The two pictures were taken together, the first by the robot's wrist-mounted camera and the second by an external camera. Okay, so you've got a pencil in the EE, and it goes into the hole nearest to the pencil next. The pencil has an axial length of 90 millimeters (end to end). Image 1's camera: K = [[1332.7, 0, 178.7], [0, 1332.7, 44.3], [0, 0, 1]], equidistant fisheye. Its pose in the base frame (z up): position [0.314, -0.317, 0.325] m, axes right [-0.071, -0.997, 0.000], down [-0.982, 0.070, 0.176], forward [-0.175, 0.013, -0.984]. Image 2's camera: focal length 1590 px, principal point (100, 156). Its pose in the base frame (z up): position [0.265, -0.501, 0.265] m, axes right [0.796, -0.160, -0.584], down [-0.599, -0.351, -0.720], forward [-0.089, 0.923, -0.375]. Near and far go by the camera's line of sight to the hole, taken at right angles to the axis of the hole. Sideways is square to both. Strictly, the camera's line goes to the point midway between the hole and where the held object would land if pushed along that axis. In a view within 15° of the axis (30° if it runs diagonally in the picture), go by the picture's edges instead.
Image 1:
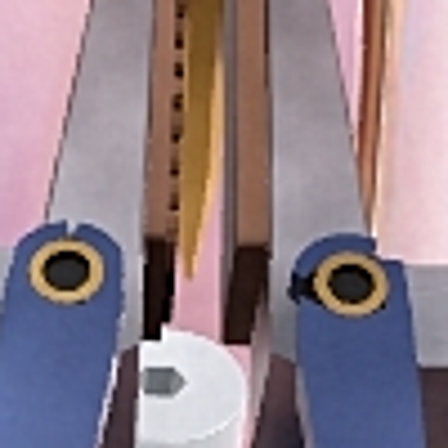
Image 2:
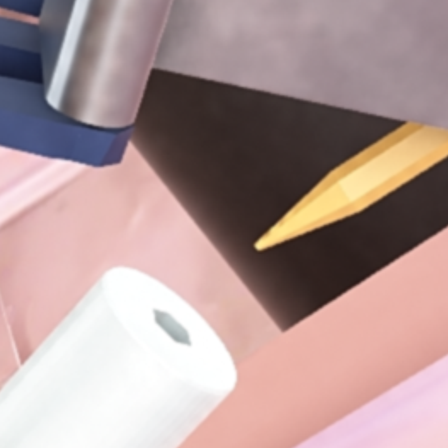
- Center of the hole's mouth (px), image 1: (160, 381)
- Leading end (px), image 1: (188, 279)
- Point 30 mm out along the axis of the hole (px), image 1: (171, 193)
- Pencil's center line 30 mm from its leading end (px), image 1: (200, 47)
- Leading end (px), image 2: (256, 247)
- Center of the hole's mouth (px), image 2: (172, 327)
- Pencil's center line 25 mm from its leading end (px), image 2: (417, 145)
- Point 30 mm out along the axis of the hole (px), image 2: (317, 170)
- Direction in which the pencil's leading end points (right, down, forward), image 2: [-0.82, 0.54, 0.20]
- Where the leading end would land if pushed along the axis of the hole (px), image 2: (173, 337)
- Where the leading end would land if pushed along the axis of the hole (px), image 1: (180, 383)

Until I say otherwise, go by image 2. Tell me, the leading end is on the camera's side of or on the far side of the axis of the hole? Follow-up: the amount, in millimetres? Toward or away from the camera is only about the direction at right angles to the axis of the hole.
Camera's side, 3 mm

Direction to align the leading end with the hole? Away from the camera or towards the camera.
Away

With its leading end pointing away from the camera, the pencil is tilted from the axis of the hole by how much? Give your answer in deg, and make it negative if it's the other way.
-7

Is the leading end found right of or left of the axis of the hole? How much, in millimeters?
Right, 1 mm
